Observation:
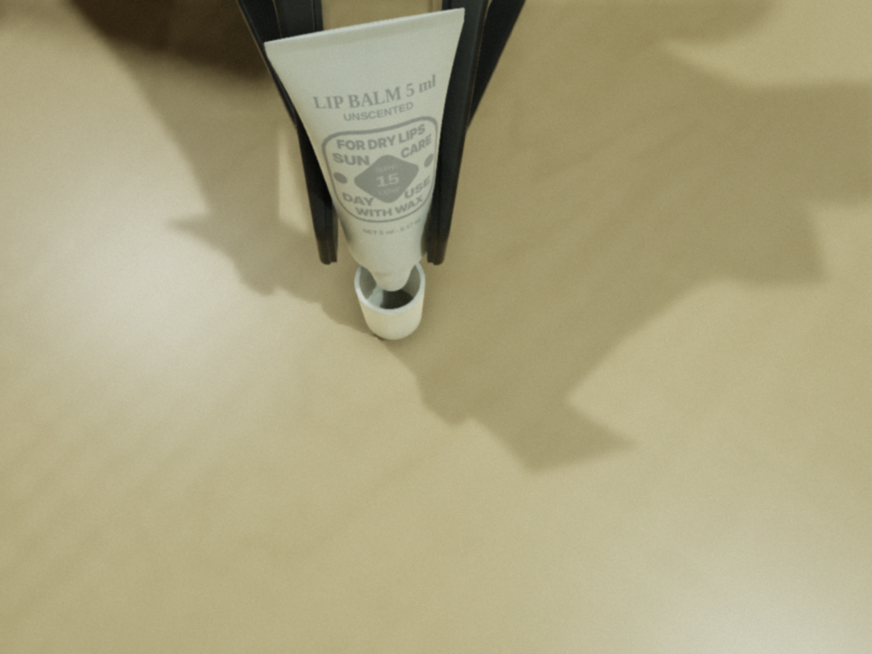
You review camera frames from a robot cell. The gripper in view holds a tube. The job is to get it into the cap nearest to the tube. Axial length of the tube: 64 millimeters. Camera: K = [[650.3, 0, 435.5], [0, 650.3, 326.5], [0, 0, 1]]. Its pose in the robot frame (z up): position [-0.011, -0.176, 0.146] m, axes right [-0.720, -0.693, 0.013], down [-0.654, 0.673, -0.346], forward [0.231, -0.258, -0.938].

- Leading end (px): (391,278)
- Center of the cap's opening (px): (389,280)
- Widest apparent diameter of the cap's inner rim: 60 px
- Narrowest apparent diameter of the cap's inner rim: 55 px
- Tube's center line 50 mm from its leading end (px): (375,107)
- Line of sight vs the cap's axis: 25°
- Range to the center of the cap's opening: 13.9 cm
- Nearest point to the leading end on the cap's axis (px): (389,279)
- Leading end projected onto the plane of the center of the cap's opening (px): (392,280)
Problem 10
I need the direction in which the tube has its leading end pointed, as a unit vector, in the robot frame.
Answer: [-0.05, 0.06, -1.00]
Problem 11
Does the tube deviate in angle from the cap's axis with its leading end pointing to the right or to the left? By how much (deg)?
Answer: Left, 1°
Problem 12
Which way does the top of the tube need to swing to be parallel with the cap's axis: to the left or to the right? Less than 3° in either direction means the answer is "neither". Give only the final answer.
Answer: neither
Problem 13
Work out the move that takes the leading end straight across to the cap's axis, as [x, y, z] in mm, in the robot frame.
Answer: [0.2, 0.5, 0.0]
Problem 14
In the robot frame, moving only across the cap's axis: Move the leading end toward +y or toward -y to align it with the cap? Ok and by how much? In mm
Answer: +y, 0.5 mm
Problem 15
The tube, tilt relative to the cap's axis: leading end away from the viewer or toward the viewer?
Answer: Toward
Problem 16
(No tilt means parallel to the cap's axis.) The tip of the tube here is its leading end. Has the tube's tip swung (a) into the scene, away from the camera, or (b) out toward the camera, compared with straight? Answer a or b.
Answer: b
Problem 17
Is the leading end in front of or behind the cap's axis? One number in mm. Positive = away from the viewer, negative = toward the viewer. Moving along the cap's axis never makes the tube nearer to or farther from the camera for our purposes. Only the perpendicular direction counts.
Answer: 0.2
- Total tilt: 4°
